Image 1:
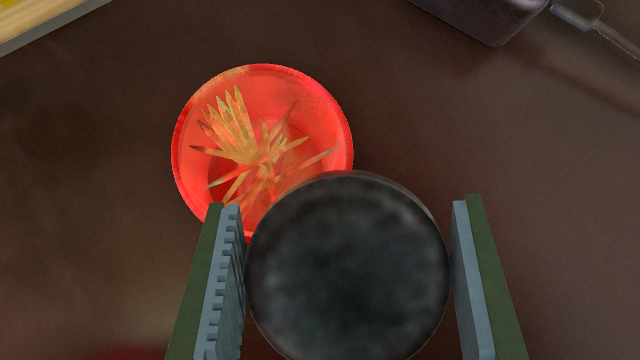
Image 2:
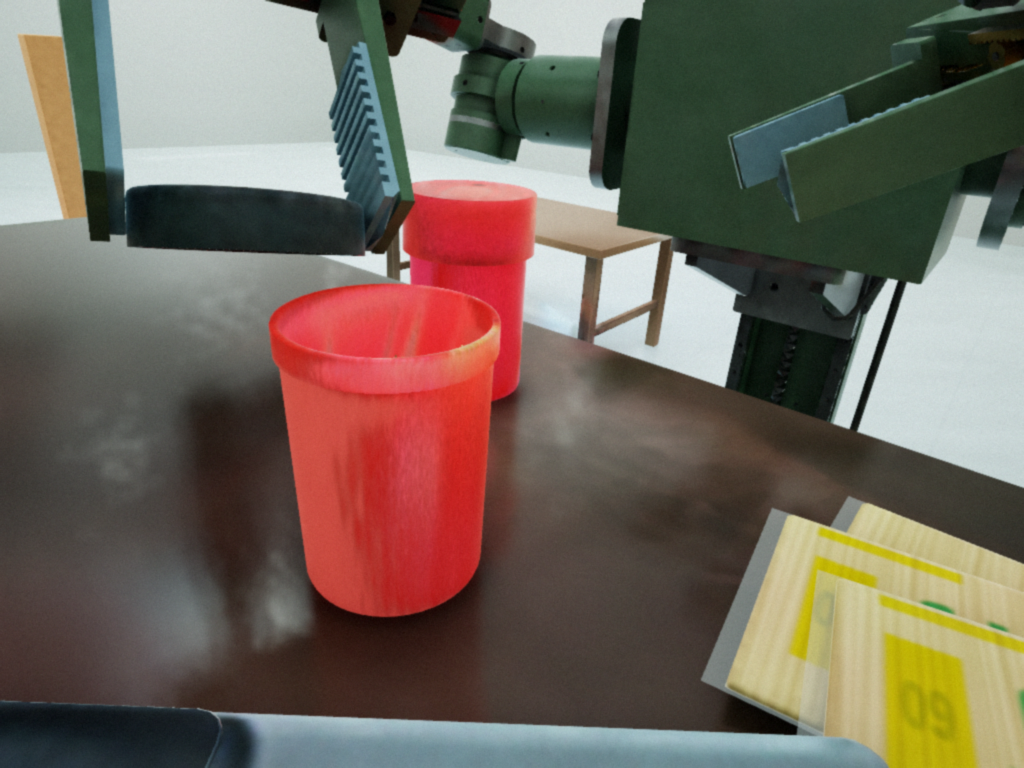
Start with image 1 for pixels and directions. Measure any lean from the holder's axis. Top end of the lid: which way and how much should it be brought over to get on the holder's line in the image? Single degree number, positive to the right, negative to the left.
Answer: 6.2°

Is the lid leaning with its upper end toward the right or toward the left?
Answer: Its upper end is leaning toward the left.

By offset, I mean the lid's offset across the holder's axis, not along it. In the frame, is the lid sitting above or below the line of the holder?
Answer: Below

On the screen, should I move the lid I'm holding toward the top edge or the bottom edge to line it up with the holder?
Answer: top

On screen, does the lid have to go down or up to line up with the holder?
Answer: Up

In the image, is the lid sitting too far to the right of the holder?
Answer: Yes

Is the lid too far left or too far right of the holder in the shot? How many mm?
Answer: Right, 22.6 mm

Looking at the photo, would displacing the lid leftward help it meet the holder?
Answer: Yes

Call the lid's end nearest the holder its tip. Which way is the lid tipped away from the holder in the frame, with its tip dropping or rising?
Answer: rising
